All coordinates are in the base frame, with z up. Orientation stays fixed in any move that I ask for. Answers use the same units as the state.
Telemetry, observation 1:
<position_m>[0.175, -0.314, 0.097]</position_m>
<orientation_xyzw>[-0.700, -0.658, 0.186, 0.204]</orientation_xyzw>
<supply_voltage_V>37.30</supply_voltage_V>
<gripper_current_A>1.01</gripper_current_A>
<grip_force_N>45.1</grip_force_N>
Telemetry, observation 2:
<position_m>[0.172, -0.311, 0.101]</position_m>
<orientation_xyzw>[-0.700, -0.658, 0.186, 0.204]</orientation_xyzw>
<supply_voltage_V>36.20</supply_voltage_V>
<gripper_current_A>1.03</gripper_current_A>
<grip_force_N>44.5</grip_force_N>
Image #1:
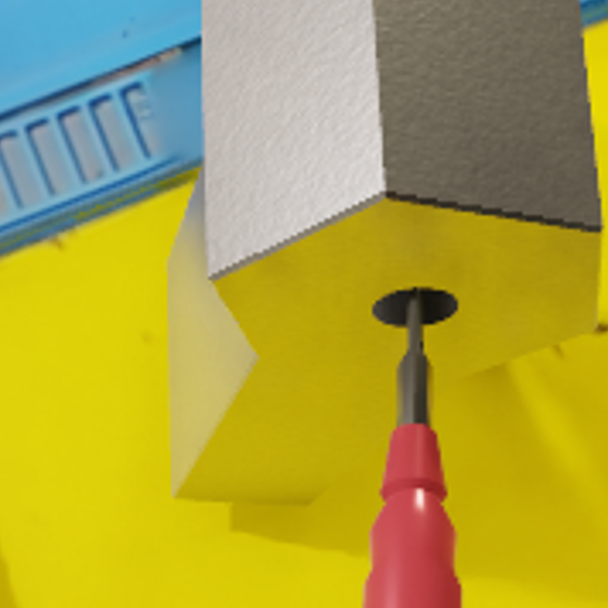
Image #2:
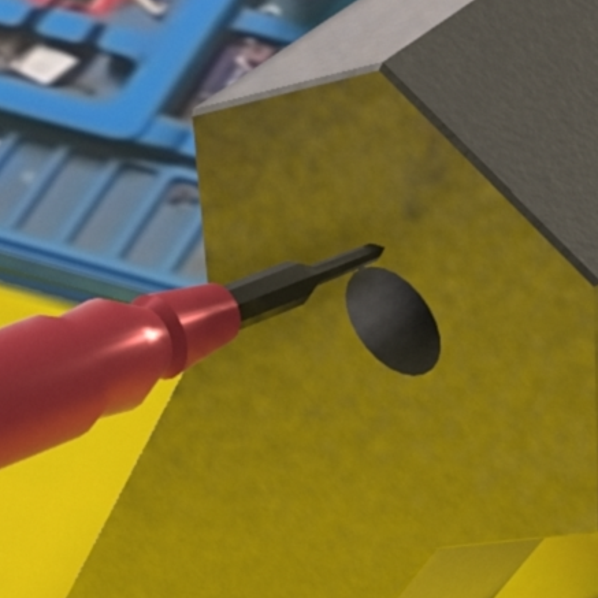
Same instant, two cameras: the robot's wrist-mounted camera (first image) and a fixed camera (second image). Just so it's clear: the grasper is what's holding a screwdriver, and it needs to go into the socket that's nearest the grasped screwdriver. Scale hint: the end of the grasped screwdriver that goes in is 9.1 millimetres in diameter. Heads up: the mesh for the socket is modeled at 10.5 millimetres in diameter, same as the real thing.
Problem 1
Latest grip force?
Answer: 44.5 N
